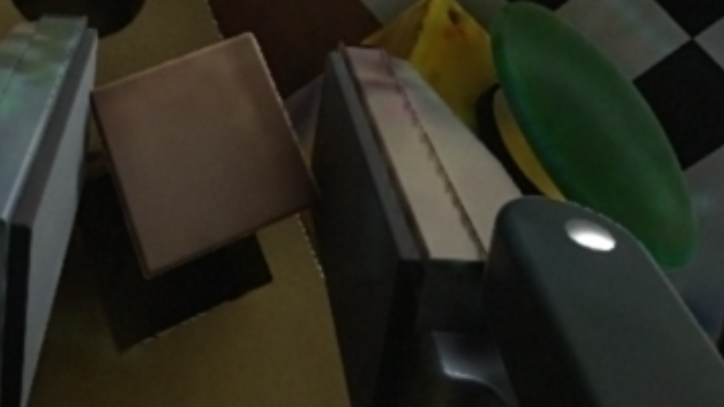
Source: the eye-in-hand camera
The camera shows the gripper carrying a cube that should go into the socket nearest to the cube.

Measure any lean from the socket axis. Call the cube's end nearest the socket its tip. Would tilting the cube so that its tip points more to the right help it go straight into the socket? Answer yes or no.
no
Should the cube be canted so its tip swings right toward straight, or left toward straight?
Left
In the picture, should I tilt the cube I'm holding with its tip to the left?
Yes
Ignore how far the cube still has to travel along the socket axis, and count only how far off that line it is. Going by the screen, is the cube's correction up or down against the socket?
The correction is down on the screen.
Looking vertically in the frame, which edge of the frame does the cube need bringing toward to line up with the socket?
The bottom edge
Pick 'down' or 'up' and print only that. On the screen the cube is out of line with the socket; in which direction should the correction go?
down
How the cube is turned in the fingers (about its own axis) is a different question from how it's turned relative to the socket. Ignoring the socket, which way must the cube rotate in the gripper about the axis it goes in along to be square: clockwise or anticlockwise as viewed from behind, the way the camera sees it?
clockwise
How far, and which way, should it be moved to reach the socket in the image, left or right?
2 mm left
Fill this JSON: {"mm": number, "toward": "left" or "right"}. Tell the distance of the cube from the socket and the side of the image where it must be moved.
{"mm": 2, "toward": "left"}
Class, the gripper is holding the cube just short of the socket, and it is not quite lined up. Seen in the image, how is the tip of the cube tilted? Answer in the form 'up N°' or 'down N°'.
up 8°
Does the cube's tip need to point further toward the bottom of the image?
Yes
